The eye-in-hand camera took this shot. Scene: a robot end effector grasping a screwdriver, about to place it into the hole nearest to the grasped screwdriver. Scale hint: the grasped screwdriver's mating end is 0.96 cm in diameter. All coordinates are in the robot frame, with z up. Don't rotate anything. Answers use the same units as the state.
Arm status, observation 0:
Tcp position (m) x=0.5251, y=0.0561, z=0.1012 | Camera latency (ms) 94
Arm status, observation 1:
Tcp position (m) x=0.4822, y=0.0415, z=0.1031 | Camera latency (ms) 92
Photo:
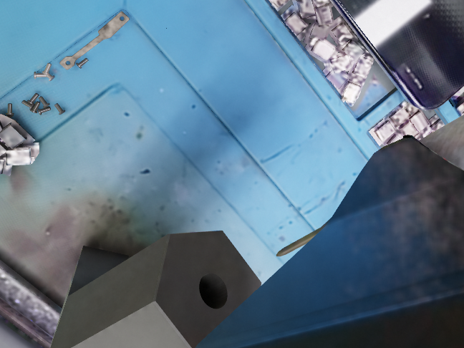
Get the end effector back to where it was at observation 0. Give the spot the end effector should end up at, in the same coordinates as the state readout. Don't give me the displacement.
x=0.5251, y=0.0561, z=0.1012
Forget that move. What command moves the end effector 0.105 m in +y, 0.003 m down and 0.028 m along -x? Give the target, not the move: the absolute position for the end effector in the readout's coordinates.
x=0.4542, y=0.1465, z=0.1001
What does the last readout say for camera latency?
92 ms
